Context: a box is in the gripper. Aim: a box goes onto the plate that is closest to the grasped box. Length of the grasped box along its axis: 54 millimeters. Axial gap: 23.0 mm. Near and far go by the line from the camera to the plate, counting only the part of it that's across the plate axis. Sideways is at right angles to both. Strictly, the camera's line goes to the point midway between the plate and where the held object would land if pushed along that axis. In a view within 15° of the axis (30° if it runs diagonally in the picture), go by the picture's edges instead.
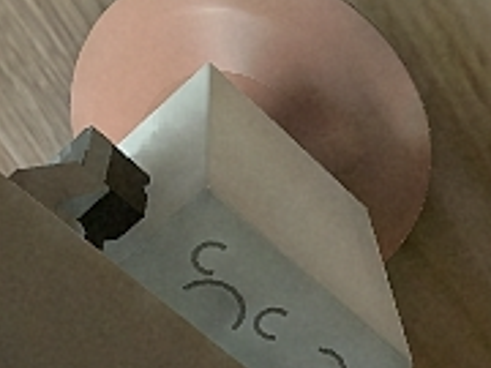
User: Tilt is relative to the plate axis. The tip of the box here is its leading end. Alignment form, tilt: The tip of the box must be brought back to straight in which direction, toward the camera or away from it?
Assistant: The tip must be brought back 9.7° toward the camera.
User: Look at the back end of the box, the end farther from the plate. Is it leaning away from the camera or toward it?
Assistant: Toward it
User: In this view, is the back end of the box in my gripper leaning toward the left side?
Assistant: No
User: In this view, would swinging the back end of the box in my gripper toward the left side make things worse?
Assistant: No
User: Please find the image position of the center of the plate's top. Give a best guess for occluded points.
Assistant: (228, 161)
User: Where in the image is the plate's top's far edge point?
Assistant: (179, 234)
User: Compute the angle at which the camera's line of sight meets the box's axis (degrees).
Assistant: 31.8
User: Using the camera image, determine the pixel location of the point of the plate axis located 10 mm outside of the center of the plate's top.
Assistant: (215, 180)
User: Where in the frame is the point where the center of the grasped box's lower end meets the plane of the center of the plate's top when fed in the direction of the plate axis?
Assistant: (238, 162)
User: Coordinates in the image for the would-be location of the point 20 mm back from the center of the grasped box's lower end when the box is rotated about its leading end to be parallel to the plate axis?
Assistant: (177, 255)
